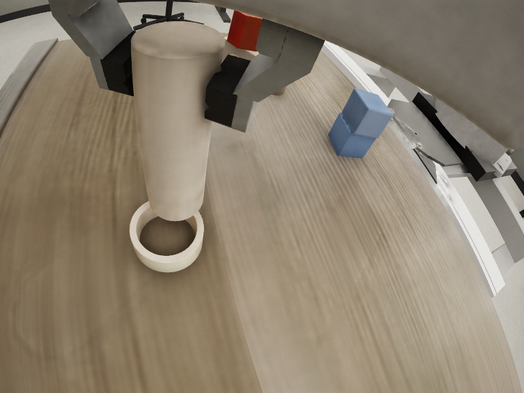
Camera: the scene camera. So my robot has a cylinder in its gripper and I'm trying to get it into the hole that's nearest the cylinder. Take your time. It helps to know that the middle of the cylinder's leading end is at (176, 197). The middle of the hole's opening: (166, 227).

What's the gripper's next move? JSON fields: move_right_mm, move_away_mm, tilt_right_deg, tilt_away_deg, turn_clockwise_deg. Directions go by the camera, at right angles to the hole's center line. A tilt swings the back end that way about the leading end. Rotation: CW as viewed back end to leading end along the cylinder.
{"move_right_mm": -5.8, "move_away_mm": -13.8, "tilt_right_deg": 1, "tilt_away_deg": 2, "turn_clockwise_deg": 0}
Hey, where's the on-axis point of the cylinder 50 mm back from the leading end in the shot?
(175, 126)
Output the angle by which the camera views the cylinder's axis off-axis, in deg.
34 degrees
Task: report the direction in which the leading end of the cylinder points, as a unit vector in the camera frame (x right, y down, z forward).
[-0.24, 0.56, 0.79]
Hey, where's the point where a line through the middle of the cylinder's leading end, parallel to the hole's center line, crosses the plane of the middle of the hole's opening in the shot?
(176, 205)
